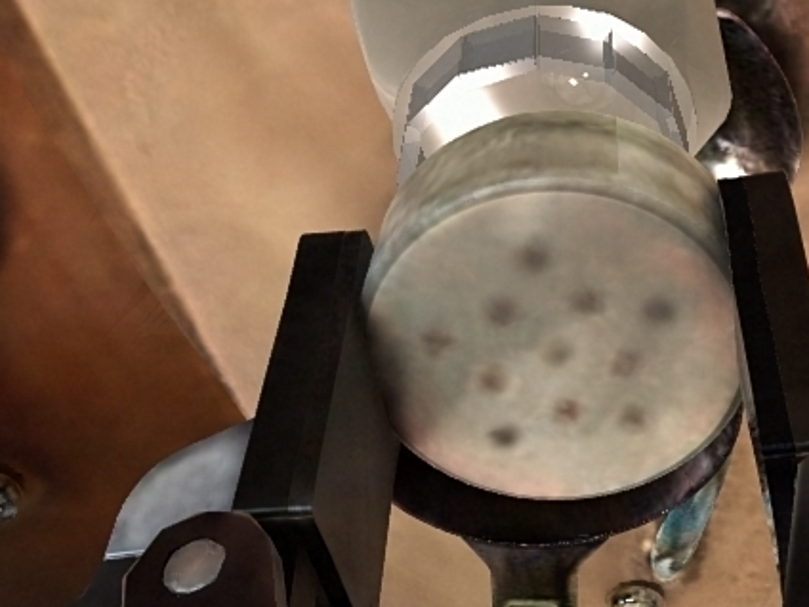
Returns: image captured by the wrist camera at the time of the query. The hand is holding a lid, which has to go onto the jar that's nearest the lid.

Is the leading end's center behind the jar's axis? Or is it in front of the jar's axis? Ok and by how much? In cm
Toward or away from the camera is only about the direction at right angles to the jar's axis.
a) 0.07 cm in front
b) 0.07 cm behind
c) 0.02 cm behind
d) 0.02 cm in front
b

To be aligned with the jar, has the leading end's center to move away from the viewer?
no

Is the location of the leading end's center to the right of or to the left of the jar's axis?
right

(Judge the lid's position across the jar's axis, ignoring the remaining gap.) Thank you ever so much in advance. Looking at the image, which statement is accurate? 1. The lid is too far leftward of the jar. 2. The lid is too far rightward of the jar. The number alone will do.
2

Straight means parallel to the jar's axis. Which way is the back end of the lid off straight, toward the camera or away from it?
Toward the camera, by 9°.

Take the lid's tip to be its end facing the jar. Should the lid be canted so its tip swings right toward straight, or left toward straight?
Left

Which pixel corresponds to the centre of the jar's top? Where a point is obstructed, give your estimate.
(543, 179)

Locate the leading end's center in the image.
(560, 267)

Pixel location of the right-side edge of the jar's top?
(690, 179)

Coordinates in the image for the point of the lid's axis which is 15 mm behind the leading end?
(555, 351)

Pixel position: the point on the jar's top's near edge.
(543, 56)

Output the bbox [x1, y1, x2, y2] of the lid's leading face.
[378, 105, 745, 407]

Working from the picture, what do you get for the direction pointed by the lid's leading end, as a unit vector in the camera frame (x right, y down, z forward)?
[0.03, -0.50, 0.87]

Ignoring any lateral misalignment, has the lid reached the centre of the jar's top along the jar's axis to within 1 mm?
no

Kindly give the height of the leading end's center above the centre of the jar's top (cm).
1.48 cm

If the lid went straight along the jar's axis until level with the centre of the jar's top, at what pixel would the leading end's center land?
(559, 184)
